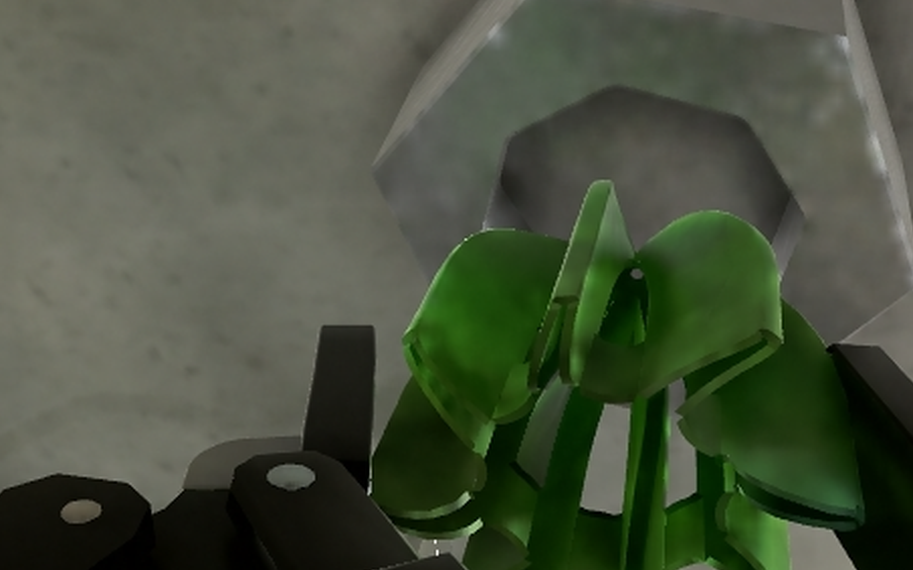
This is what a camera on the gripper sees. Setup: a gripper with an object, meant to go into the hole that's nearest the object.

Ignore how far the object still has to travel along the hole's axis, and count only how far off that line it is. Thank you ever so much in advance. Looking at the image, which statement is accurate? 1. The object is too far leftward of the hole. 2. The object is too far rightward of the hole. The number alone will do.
2

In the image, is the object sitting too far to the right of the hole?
Yes

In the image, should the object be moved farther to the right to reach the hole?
No

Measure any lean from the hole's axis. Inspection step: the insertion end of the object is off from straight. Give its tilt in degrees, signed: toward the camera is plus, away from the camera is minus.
-2°

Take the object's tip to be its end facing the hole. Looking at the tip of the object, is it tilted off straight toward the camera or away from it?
Away

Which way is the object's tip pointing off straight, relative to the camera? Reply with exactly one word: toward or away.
away

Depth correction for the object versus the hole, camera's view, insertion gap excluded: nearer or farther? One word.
farther
